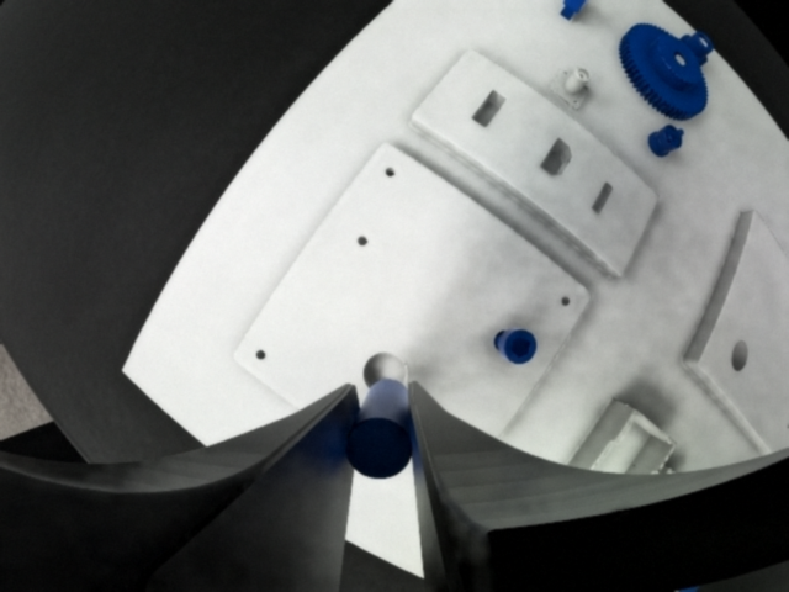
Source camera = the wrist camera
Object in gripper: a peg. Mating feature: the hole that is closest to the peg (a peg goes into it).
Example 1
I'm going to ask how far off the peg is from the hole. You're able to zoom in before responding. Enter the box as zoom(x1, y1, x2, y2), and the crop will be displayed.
zoom(290, 320, 460, 490)
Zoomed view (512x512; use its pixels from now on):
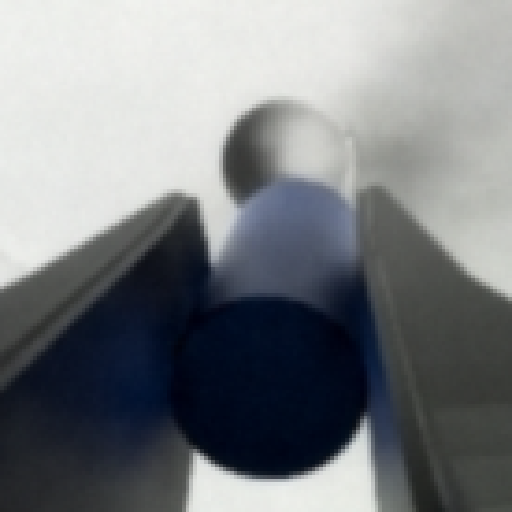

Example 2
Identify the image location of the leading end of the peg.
(297, 243)

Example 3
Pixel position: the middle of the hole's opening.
(288, 164)

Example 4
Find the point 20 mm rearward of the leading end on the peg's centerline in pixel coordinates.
(287, 290)

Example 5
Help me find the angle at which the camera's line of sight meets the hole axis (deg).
11

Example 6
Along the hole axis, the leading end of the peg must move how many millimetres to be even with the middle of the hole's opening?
Can't tell exactly from nearly end-on: about 3 to 19 mm. A look from the side would settle it.

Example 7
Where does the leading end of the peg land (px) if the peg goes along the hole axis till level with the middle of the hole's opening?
(296, 215)

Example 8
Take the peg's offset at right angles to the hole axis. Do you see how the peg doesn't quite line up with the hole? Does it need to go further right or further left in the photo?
It needs to go further left.

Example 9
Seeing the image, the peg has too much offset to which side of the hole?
The right

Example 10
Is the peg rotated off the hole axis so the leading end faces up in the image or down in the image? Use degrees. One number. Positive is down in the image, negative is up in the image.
1

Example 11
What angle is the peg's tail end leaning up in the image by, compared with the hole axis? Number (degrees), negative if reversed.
1

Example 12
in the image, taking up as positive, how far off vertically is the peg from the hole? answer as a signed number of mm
-7.0 mm

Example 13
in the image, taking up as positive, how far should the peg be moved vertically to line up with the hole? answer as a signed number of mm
+7.0 mm

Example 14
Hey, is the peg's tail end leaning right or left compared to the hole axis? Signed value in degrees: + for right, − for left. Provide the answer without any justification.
-3
